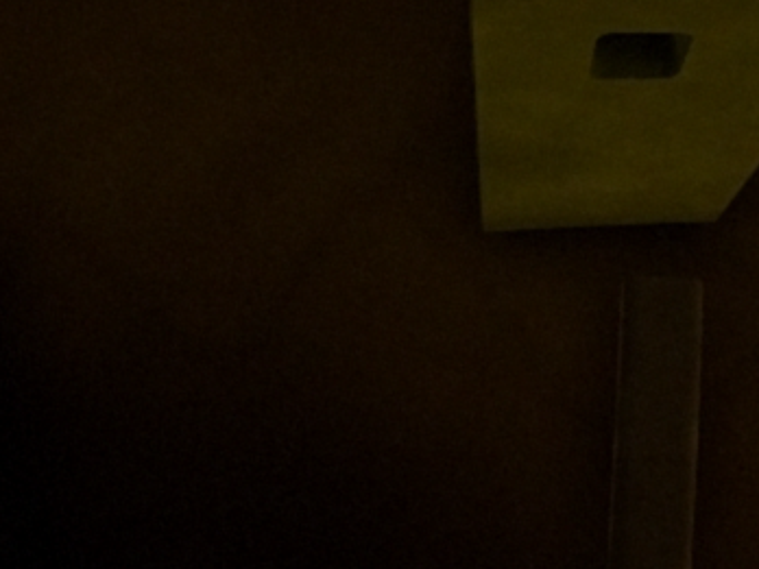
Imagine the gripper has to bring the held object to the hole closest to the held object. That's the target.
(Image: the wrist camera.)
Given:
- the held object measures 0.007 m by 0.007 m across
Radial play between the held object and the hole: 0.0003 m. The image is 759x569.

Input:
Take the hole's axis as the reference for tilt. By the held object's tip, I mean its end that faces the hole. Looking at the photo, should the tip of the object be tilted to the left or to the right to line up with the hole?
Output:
To the left.
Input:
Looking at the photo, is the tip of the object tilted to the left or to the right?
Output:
To the right.
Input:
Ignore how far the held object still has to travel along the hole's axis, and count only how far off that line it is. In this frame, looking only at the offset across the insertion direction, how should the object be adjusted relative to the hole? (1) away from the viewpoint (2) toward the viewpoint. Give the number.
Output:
2
